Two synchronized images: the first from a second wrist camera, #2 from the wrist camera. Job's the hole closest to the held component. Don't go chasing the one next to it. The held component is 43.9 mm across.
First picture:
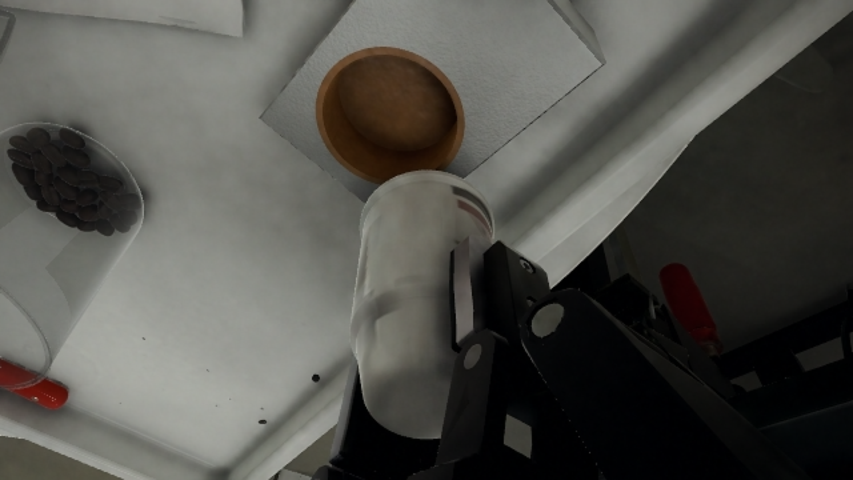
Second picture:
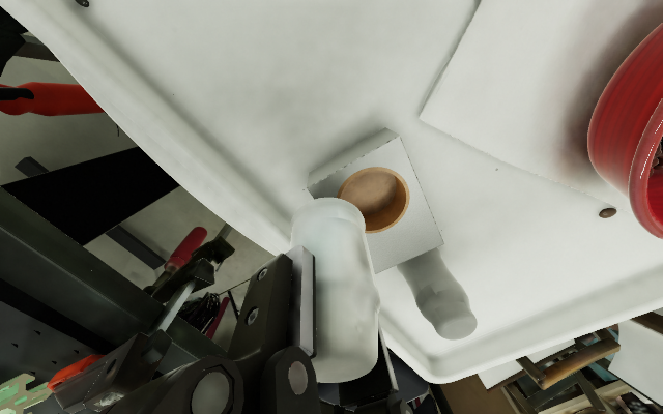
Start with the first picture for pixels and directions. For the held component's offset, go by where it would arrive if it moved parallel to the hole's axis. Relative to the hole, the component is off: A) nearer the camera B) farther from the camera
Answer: B
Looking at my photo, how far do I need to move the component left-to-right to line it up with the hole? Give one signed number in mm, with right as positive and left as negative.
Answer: -21.3 mm
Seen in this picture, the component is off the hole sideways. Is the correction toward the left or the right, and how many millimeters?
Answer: Toward the left, 21.3 mm
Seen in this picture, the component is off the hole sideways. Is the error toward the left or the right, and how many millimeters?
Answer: Toward the right, 21.3 mm
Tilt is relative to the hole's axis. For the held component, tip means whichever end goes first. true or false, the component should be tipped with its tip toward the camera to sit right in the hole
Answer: true
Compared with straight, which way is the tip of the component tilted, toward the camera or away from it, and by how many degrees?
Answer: Away from the camera, 4.5°
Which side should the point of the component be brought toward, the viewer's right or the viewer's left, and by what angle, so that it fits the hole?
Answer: The viewer's right, 5.8°
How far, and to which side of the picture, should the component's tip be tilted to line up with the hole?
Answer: 5.8° to the right
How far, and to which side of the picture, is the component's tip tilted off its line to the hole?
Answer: 5.8° to the left
